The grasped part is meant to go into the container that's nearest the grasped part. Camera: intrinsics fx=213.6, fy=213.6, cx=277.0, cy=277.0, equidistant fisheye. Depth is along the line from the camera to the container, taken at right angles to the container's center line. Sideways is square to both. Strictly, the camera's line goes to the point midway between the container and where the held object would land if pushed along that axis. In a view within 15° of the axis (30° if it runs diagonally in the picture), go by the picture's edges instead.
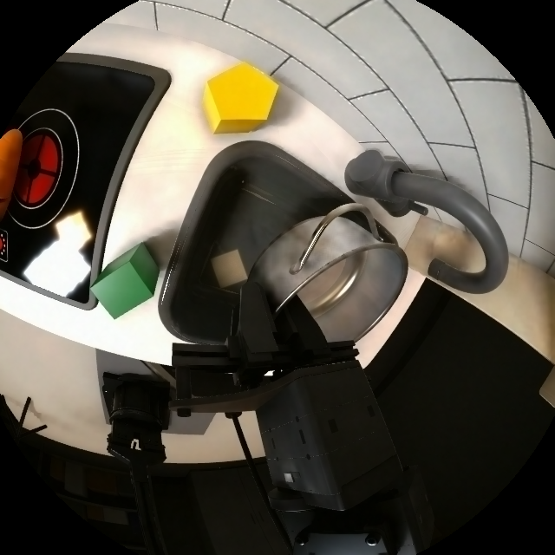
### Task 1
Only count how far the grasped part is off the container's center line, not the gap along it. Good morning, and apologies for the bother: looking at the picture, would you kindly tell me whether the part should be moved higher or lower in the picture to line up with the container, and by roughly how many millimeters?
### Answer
Lower, by 8.0 mm
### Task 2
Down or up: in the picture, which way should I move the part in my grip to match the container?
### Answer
down
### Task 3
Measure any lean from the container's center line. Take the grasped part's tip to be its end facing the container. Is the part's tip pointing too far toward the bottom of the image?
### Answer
No
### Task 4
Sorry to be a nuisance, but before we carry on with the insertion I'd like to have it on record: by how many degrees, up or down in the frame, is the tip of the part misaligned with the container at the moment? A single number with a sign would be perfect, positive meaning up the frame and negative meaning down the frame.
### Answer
+9°
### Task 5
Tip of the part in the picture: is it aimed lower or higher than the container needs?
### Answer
higher
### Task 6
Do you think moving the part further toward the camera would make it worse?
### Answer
Yes
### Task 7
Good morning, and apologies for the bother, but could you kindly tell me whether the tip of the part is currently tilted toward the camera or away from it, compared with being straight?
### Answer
Toward
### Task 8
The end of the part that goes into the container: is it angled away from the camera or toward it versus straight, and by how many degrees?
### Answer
Toward the camera, 11°
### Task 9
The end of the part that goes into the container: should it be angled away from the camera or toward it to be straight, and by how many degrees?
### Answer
Away from the camera, 11°
